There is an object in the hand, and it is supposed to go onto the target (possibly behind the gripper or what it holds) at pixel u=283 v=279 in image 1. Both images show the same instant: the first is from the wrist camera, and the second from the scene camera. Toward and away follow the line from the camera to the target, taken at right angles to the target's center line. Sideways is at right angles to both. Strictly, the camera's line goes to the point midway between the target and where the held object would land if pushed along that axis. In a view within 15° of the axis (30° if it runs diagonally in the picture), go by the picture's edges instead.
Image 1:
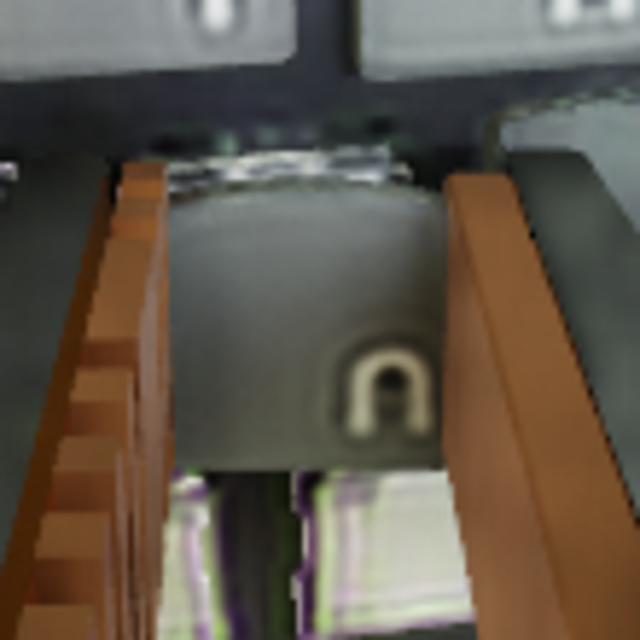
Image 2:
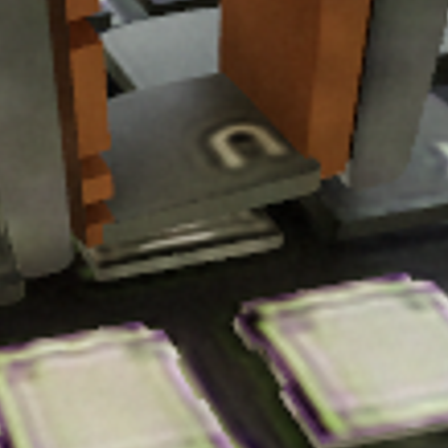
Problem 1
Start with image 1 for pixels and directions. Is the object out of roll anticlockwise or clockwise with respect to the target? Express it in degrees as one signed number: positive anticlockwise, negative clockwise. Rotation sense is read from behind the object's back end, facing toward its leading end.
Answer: -2

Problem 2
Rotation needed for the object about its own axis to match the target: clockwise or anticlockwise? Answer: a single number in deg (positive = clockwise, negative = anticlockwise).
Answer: -2

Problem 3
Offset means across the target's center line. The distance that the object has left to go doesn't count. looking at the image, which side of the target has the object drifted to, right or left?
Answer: right

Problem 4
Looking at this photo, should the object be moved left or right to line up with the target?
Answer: It should be moved left.

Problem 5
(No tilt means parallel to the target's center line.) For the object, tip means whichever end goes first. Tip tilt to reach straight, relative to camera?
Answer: 3° toward the camera.

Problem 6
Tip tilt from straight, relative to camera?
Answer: 3° away from the camera.

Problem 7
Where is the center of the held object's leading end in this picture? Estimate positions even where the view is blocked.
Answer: [306, 316]

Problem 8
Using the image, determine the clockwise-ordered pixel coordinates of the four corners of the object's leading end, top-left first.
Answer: [151, 174], [467, 178], [451, 449], [154, 447]

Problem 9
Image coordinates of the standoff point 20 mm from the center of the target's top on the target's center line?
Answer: [354, 531]

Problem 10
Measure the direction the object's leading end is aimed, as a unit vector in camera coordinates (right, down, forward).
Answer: [-0.01, -0.30, 0.95]

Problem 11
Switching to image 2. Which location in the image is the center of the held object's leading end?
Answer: [170, 160]

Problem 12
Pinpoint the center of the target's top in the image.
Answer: [156, 200]

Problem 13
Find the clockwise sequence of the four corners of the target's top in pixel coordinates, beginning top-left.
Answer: [43, 170], [206, 139], [285, 235], [99, 270]

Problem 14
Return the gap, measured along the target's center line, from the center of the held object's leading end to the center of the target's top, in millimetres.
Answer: 3.7

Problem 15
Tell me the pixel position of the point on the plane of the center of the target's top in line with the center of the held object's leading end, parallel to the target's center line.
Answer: [164, 199]

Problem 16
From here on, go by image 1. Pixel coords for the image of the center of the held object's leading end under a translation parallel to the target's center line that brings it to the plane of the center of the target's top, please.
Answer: [295, 279]
